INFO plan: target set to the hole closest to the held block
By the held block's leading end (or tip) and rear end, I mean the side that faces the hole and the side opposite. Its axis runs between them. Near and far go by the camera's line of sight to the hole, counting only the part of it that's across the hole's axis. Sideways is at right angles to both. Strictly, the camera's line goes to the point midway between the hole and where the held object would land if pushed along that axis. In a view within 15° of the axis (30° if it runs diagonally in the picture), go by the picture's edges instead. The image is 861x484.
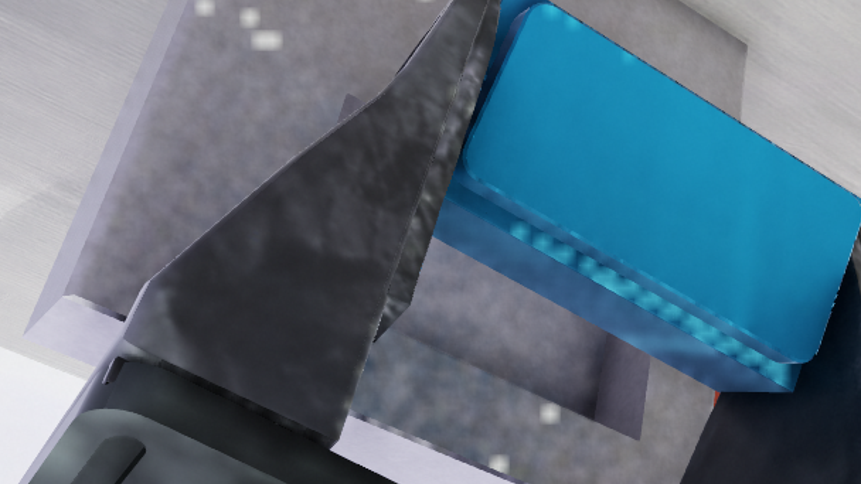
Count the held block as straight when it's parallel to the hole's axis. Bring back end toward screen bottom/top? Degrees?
Toward screen top, 6.7°

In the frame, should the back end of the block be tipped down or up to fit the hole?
up

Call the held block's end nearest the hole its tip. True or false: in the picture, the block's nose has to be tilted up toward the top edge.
False

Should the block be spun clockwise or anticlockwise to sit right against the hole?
anticlockwise

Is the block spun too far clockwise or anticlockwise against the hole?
clockwise

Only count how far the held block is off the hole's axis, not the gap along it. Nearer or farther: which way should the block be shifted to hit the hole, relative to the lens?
Nearer

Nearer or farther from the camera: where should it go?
nearer

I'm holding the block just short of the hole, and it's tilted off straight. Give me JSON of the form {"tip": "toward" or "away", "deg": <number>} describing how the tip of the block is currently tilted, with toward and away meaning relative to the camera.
{"tip": "away", "deg": 16.7}
